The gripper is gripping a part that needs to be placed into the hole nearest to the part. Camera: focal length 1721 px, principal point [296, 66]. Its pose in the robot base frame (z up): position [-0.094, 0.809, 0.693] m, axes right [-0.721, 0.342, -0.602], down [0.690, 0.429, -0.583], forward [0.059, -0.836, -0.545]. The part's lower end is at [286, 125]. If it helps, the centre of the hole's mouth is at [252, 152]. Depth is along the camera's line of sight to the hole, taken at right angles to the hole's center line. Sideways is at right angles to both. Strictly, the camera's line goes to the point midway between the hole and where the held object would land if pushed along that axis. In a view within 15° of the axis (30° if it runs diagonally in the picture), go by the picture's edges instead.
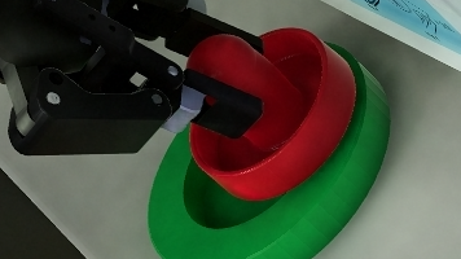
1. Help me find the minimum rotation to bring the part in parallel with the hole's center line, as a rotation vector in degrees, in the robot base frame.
[4, -2, 0]
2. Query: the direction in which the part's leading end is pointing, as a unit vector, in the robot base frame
[-0.03, -0.06, -1.00]
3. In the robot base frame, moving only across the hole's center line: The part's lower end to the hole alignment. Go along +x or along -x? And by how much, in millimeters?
+x, 19 mm
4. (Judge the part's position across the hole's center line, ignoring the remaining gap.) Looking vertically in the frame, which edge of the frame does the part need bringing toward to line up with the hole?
The bottom edge
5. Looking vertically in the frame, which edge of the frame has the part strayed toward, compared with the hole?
The top edge
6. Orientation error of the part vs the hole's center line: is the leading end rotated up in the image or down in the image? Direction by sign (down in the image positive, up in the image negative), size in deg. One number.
-2
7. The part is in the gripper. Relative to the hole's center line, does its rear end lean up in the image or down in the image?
down
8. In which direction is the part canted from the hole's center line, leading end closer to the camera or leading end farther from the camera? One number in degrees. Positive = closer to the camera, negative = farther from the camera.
-3
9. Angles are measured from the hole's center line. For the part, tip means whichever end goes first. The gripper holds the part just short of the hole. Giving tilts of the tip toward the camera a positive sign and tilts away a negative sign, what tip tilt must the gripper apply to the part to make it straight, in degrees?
+3°
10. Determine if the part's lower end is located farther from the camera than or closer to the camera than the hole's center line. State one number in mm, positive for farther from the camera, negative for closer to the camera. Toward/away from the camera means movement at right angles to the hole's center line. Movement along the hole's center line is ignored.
-9
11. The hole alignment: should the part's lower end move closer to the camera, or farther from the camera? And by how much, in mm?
farther, 9 mm
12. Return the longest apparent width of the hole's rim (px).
180 px
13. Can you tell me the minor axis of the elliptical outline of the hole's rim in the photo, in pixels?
100 px
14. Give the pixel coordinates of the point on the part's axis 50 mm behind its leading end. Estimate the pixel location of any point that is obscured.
[211, 62]
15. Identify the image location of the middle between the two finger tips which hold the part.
[252, 90]
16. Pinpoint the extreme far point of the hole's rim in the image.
[217, 118]
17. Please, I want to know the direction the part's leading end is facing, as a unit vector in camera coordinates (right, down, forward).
[0.60, 0.53, 0.60]
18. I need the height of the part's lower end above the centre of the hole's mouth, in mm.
3 mm
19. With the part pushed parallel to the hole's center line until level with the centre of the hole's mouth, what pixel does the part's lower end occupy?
[290, 129]
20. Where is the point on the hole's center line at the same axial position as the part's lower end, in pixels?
[248, 148]
